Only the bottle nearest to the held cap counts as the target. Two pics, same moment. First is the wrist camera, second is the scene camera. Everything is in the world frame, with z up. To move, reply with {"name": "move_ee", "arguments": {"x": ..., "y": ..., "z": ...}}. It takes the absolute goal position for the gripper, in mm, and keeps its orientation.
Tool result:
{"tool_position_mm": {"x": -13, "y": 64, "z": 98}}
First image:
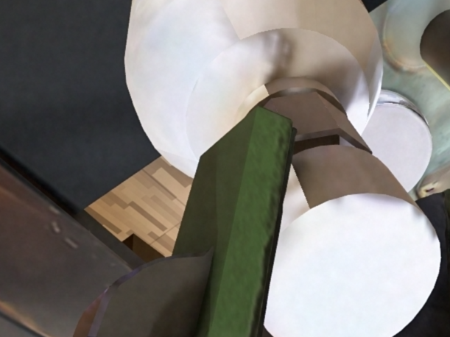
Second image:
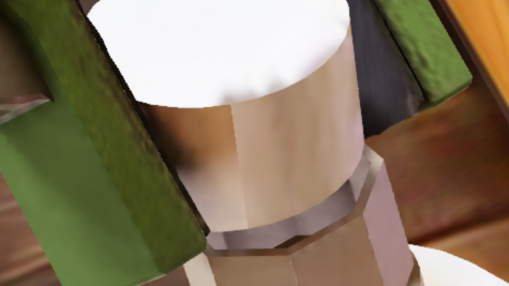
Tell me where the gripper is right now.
{"x": -13, "y": 64, "z": 98}
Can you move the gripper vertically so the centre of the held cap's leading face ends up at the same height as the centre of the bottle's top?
{"name": "move_ee", "arguments": {"x": -13, "y": 64, "z": 92}}
